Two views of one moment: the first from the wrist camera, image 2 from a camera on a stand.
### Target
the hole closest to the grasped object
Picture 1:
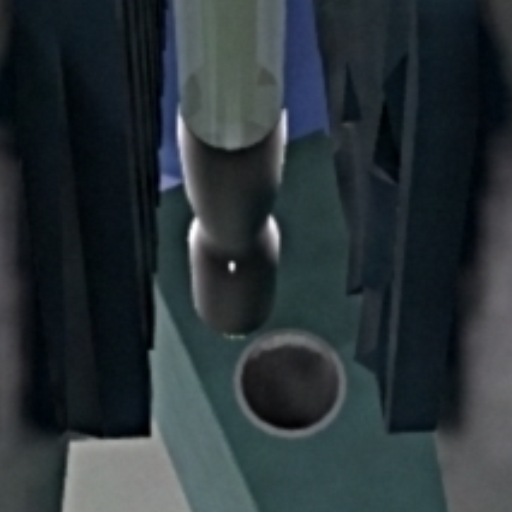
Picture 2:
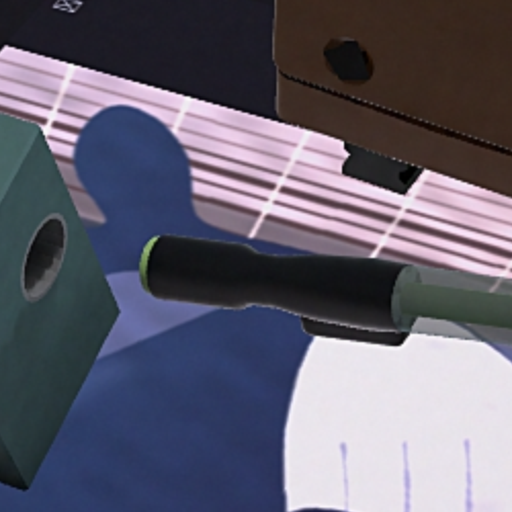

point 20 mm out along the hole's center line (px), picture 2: (167, 297)
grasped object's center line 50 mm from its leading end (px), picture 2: (470, 306)

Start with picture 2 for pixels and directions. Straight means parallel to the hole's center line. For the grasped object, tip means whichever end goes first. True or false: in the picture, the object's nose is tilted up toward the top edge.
False
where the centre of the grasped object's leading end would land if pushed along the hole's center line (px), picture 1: (238, 377)
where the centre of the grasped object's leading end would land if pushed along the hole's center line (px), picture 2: (65, 237)

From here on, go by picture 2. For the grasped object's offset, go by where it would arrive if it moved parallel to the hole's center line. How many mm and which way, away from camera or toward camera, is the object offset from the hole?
5.0 mm away from the camera.
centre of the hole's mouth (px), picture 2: (44, 257)
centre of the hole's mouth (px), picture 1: (289, 380)
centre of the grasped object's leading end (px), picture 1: (235, 298)
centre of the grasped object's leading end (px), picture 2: (154, 265)
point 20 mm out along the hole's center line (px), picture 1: (290, 270)

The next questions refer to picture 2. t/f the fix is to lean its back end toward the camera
false

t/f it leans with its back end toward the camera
true
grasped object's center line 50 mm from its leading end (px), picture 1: (230, 37)
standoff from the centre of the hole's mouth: 14.7 mm

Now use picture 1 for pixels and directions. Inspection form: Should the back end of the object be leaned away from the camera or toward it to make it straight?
The back end should be leaned 13° away from the camera.
